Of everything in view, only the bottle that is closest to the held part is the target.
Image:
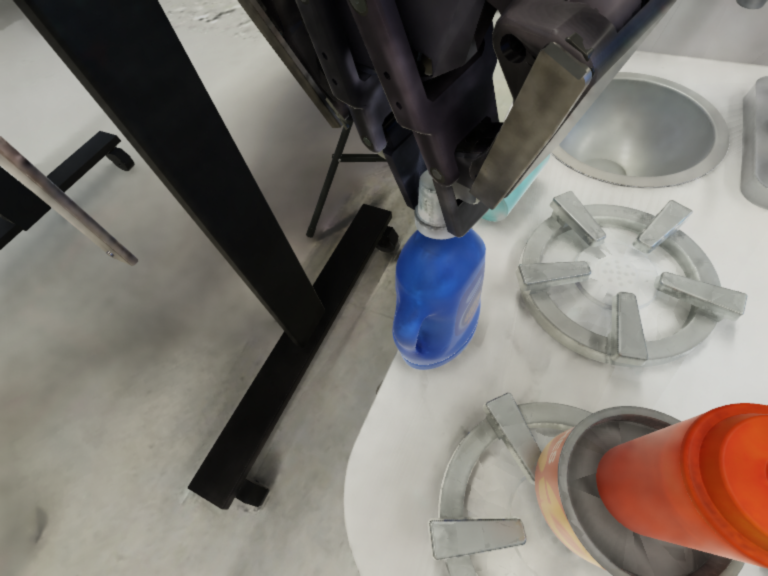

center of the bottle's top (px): (437, 239)
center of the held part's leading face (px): (441, 221)
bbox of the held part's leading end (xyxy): [415, 204, 469, 239]
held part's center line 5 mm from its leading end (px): (441, 213)
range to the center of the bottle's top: 19.1 cm
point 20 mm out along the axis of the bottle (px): (438, 211)
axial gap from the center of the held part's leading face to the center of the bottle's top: 7.0 mm
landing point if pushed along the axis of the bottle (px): (441, 230)

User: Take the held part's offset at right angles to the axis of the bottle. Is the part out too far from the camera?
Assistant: Yes

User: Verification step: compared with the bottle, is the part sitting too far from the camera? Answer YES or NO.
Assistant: YES

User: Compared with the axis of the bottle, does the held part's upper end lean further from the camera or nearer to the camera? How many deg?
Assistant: further, 8.5°

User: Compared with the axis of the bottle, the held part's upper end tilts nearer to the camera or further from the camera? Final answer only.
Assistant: further
